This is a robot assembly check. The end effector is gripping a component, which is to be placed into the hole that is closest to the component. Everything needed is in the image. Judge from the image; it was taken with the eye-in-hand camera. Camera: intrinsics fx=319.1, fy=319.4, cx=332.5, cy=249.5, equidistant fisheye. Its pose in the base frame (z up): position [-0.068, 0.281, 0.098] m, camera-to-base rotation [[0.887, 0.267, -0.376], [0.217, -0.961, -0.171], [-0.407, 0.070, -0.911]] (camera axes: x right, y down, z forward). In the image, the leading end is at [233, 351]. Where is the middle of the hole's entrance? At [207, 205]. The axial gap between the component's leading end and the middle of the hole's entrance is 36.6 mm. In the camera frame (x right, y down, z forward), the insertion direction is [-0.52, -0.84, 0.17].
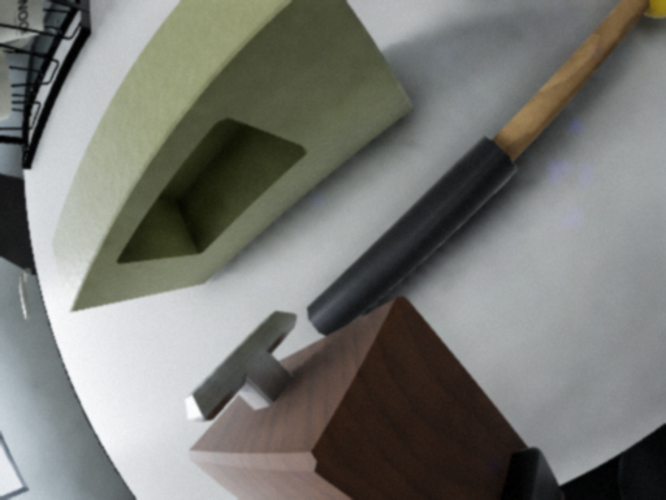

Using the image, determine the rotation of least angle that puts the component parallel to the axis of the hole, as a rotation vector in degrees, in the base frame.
[-10, -11, -4]

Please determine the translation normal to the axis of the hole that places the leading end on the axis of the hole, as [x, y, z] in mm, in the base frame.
[-2.9, -3.3, -18.5]

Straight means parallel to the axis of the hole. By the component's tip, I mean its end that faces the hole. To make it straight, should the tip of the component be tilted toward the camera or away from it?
The tip should be tilted 8° away from the camera.

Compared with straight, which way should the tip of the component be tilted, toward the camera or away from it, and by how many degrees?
Away from the camera, 8°

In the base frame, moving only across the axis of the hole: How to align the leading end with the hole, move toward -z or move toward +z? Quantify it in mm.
-z, 18.5 mm

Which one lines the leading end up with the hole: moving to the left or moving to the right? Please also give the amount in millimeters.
Right, 9.3 mm

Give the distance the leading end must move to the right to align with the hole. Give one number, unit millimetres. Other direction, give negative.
9.3

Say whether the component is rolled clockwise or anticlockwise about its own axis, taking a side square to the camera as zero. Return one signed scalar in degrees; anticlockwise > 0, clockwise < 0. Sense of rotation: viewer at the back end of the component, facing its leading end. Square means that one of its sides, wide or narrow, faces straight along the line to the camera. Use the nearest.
-28

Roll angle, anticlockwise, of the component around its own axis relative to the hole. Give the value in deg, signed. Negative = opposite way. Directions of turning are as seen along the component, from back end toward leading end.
14

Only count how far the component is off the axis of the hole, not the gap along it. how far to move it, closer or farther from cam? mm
farther, 16.6 mm

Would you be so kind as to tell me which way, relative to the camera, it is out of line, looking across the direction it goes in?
Toward the camera

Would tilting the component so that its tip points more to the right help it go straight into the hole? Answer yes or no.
yes

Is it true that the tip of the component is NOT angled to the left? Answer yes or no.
no

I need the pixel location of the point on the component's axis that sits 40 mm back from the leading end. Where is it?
[373, 478]

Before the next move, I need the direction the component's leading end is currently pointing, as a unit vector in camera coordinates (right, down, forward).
[-0.66, -0.75, -0.05]

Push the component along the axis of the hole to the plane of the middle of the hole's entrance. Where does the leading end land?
[157, 189]
